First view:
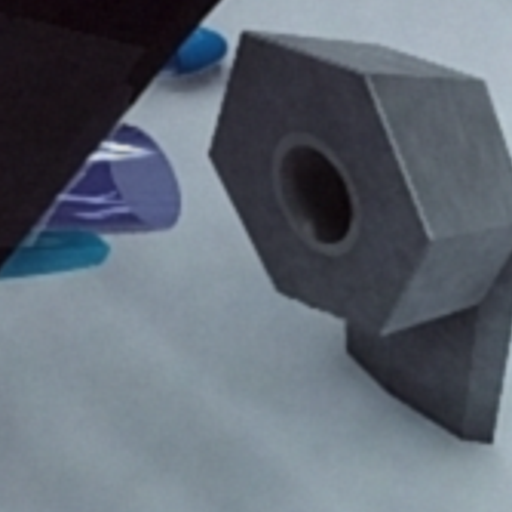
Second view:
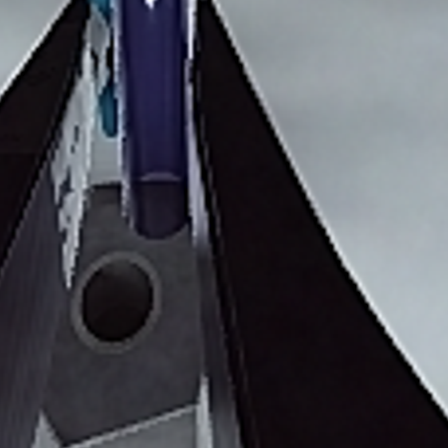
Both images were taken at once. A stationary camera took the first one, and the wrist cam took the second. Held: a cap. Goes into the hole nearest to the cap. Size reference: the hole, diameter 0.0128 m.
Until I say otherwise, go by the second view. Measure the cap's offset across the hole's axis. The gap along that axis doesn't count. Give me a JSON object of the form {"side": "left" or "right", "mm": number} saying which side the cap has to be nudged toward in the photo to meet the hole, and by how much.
{"side": "left", "mm": 8}
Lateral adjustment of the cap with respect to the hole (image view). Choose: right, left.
Left
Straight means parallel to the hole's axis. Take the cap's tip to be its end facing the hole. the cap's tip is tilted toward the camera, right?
no
